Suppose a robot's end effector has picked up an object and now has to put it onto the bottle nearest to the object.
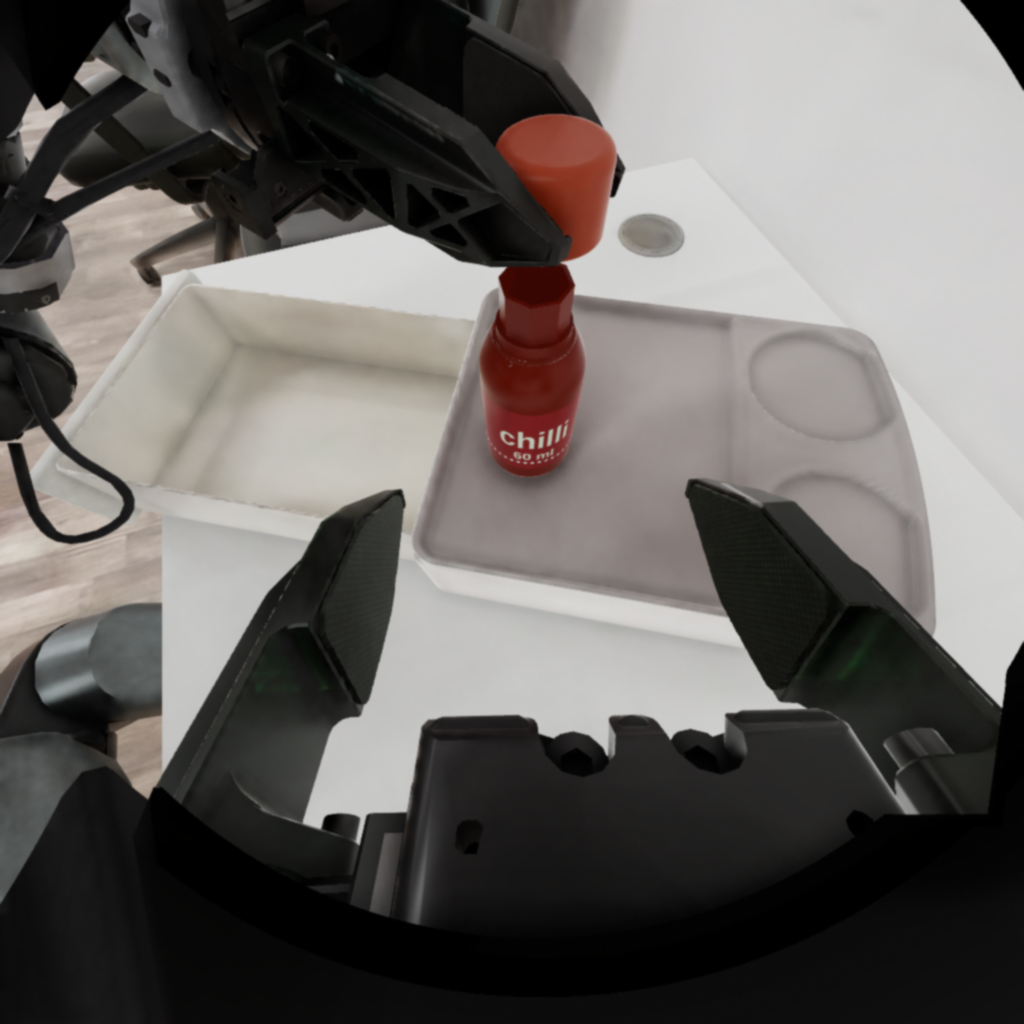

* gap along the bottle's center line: 16.0 mm
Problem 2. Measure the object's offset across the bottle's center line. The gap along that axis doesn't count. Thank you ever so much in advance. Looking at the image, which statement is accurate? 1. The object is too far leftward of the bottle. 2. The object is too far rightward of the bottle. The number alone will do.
2
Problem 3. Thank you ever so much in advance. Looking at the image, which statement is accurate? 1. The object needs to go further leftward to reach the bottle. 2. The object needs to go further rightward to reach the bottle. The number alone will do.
1
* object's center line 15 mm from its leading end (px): (554, 166)
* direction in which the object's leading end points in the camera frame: [0.01, 0.42, 0.91]
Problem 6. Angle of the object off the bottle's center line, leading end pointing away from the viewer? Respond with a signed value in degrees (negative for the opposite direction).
-1.5
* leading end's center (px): (550, 229)
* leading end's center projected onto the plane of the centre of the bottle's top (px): (546, 280)
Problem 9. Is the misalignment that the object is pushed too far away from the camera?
Yes
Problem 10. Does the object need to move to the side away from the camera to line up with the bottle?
No
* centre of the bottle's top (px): (536, 281)
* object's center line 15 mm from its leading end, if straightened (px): (554, 167)
